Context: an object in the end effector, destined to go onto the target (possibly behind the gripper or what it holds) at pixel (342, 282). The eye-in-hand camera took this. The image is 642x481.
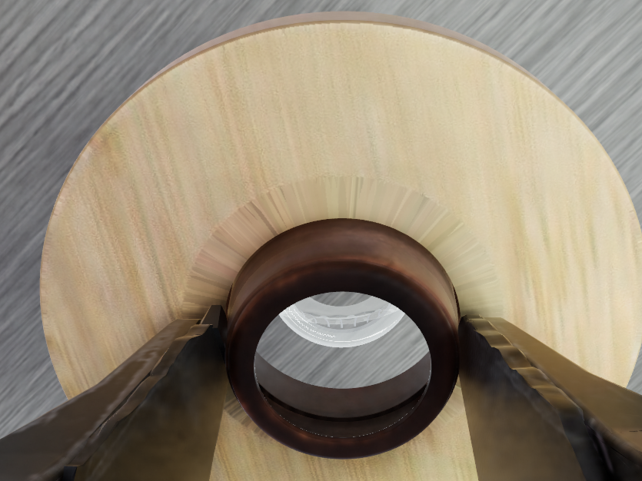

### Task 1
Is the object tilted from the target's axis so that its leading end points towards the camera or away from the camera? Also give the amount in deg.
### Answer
6° towards
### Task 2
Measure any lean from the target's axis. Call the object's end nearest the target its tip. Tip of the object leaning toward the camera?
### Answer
Yes
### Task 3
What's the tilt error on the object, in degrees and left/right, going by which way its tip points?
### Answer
2° right
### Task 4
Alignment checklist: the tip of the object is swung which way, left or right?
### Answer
right
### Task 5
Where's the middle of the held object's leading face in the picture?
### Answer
[342, 295]
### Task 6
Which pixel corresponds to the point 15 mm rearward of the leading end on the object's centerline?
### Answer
[342, 333]
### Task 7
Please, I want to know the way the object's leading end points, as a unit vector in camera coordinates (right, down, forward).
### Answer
[0.01, -0.36, 0.93]
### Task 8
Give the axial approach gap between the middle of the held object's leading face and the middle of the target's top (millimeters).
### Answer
8.5
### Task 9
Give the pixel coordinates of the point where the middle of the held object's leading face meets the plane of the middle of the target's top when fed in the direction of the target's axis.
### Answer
[341, 280]
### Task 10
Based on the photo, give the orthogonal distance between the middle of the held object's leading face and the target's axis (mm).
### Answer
0.4
